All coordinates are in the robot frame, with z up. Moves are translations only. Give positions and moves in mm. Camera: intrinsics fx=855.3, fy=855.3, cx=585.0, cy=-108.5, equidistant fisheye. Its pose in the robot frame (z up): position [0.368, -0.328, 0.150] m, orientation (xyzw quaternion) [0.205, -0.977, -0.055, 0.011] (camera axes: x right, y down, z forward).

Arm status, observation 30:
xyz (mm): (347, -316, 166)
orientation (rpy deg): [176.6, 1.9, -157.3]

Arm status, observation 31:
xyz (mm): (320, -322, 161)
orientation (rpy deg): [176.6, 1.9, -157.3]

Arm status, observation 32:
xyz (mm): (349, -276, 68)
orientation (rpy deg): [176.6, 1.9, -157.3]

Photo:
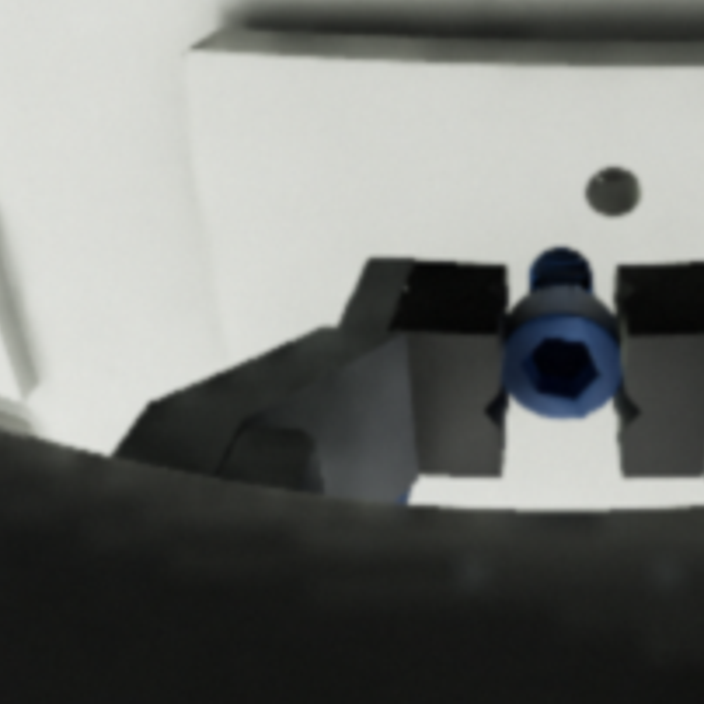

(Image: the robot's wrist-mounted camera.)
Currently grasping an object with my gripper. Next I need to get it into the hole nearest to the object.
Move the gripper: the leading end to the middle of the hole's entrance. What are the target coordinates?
(340, -276, 36)

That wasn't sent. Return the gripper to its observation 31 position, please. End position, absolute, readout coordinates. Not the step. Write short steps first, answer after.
Now at (349, -276, 68)
Move by (-29, -46, 93)
x: 349 - 29 = 320
y: -276 - 46 = -322
z: 68 + 93 = 161
=> (320, -322, 161)
